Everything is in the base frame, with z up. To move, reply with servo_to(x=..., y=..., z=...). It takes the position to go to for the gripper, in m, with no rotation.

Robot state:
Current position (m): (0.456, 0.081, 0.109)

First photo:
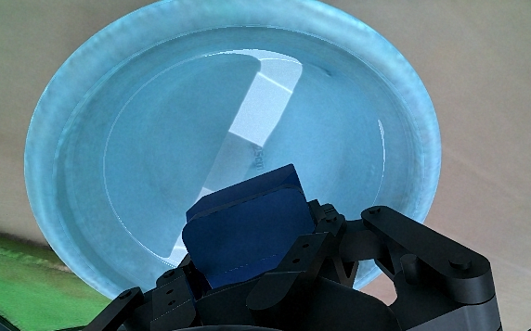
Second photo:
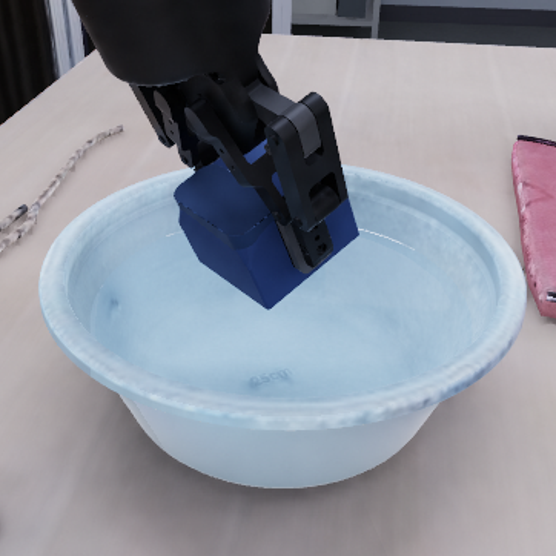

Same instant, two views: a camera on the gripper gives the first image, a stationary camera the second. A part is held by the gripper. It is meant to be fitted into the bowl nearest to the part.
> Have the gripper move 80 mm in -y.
servo_to(x=0.456, y=0.001, z=0.109)
